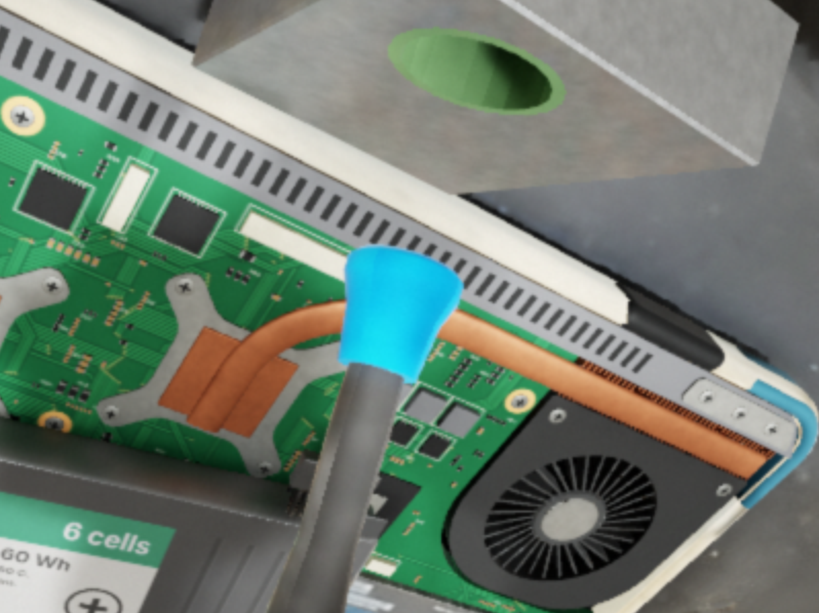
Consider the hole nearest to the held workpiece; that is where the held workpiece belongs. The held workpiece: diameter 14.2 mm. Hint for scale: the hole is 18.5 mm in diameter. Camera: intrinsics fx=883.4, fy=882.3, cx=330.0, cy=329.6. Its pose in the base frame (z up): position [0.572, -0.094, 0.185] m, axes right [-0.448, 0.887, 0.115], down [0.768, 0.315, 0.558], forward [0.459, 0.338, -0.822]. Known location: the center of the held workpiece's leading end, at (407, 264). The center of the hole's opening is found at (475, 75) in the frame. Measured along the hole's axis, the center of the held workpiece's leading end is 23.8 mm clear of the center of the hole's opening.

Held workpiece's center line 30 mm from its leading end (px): (336, 508)
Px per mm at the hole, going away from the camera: 3.4
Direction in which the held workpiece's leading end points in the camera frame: [0.29, -0.94, 0.17]
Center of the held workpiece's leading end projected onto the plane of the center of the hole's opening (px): (465, 81)
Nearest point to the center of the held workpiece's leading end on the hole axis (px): (415, 262)

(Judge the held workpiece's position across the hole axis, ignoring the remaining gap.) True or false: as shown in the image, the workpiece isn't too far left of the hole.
False

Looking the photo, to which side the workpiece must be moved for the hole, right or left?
Right

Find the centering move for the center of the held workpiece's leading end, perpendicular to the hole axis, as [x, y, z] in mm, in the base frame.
[-1.5, -0.3, 2.2]

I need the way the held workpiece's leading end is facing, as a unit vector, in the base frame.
[-0.77, 0.01, -0.64]

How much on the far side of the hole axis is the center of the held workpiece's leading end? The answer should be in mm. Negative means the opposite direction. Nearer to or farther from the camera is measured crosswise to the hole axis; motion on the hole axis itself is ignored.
2.6

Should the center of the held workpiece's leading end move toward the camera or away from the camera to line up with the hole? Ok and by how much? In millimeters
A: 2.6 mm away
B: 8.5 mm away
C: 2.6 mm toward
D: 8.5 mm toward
C

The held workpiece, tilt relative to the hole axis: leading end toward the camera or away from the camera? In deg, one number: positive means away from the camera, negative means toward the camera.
5

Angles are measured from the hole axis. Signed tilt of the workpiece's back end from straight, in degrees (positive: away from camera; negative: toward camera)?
-5°

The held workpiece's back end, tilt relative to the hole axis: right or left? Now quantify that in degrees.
Right, 1°

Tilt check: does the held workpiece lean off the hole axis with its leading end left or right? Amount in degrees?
Left, 1°
